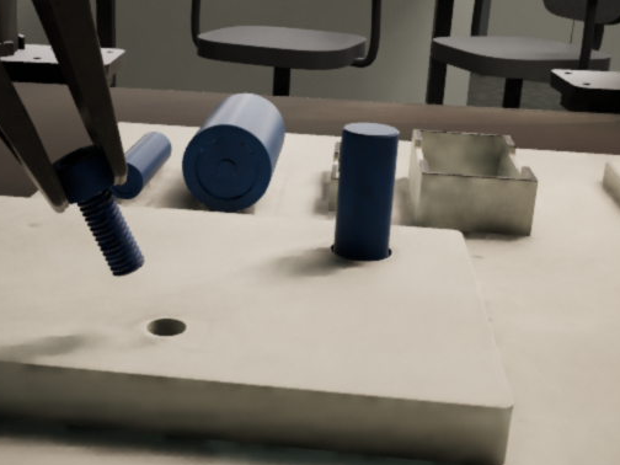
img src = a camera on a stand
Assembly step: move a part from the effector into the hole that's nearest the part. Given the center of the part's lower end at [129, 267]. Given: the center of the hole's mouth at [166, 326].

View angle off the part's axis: 69°
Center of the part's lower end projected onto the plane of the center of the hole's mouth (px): [129, 326]
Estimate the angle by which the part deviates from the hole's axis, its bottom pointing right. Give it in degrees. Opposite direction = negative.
+24
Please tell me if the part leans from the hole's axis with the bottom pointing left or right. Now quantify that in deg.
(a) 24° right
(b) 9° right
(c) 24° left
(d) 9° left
a
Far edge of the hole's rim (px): [165, 318]
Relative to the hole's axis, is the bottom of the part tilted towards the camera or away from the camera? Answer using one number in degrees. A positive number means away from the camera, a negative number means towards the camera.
+1
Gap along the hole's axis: 14.5 mm
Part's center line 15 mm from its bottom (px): [100, 209]
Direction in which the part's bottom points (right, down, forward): [0.37, 0.86, 0.36]
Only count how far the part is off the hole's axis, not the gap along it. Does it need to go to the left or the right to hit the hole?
right
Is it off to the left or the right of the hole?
left
